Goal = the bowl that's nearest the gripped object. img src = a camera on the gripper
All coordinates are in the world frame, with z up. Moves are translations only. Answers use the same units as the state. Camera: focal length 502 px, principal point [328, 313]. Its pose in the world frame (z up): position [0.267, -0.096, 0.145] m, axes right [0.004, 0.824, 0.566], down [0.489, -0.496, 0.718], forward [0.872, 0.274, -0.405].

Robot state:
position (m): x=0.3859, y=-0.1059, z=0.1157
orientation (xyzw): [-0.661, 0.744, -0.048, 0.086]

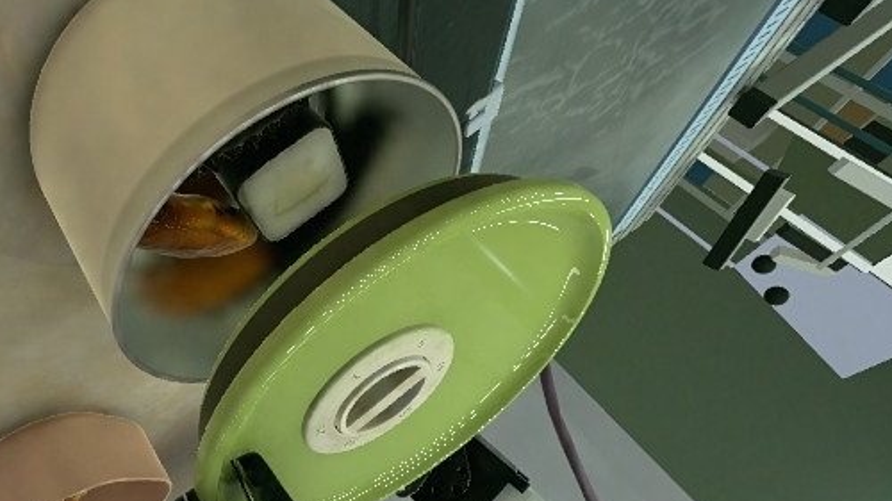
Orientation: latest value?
[-0.661, 0.744, -0.048, 0.086]
